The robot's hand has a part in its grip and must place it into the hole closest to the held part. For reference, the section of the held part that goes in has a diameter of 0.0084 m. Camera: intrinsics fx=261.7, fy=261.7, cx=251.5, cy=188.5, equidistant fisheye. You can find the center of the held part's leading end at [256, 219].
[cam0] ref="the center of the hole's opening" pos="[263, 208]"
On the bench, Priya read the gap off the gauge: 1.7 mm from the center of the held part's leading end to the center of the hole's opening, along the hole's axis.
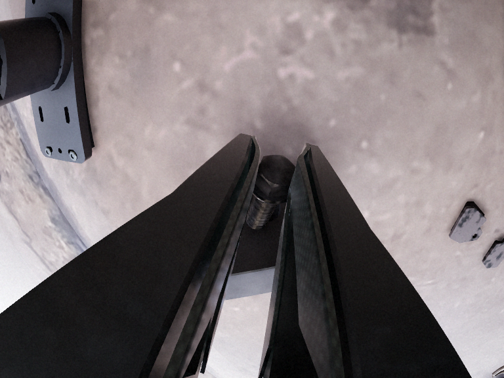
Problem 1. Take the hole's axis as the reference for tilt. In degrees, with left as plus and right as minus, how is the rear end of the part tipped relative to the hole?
-10°

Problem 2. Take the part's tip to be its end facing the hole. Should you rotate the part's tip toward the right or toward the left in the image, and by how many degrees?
Toward the right, 10°

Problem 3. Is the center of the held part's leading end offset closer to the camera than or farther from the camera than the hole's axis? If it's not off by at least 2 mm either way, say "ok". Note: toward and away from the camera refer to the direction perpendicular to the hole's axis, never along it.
closer

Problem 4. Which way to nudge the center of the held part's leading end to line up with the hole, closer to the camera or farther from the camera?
farther

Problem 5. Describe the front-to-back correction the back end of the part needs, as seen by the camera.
Leaning away from the camera

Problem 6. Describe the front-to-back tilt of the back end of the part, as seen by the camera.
Leaning toward the camera

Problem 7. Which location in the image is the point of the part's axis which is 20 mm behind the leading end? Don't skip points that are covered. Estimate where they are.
[267, 194]

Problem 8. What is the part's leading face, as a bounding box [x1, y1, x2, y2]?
[245, 209, 267, 230]

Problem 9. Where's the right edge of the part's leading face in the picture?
[267, 220]

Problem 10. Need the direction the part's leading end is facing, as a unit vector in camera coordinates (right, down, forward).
[-0.15, 0.50, 0.85]

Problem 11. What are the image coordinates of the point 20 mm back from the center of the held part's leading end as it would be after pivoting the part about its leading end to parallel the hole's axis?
[256, 184]

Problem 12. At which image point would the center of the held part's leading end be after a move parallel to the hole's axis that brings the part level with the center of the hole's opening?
[256, 222]
